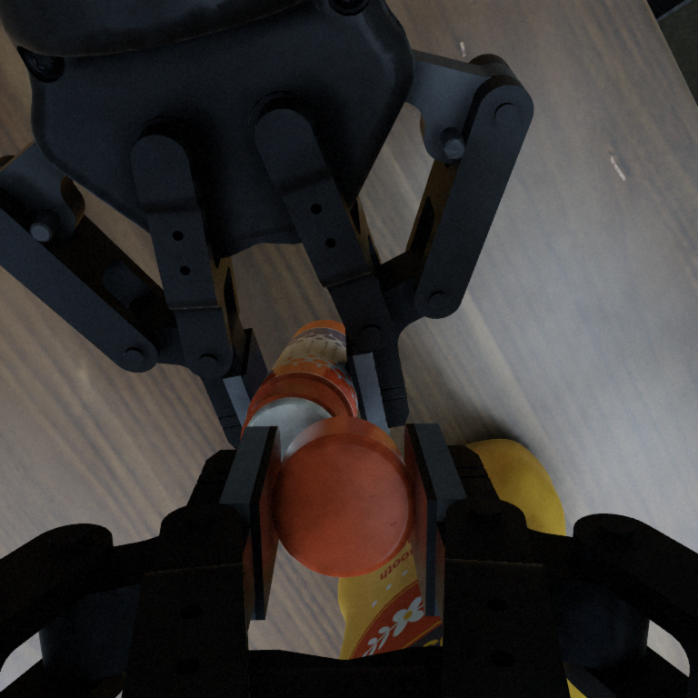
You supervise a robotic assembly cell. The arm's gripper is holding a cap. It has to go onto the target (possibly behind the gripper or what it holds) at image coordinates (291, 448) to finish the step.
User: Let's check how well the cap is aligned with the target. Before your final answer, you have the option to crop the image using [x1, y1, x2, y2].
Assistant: [120, 280, 470, 630]
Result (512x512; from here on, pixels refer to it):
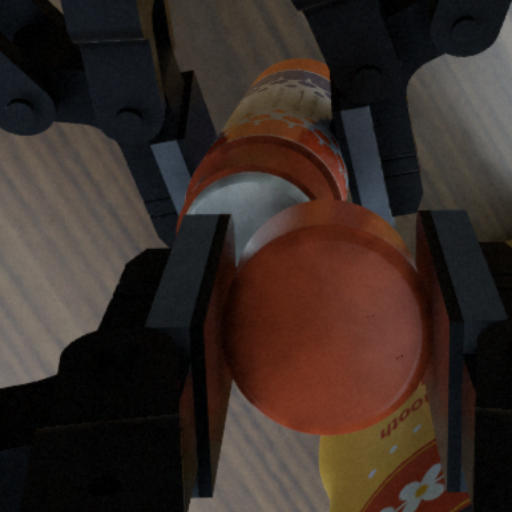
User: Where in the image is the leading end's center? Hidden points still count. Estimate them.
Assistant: [326, 290]
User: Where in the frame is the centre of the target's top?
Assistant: [250, 246]
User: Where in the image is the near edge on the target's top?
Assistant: [269, 178]
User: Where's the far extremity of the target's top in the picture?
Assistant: [232, 311]
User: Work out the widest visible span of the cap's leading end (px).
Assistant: 184 px
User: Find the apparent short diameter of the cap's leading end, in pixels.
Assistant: 181 px
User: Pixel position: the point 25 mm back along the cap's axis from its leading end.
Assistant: [327, 334]
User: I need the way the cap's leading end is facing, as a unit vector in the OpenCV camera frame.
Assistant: [-0.02, -0.04, 1.00]
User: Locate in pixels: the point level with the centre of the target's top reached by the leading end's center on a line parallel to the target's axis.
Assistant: [330, 270]
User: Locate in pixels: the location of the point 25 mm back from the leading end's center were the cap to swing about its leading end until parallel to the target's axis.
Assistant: [312, 365]
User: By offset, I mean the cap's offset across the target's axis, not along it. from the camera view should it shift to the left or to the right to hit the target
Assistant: to the left
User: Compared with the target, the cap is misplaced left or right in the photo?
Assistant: Right
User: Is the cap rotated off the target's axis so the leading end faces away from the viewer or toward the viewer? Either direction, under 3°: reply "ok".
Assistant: Away
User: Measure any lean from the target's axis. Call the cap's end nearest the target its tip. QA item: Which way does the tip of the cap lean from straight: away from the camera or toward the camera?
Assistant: The tip leans 10.1° away from the camera.
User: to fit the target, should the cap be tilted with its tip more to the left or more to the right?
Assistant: right
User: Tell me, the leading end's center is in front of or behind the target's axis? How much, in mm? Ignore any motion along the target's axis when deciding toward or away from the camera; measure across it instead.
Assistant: Behind, 0.2 mm
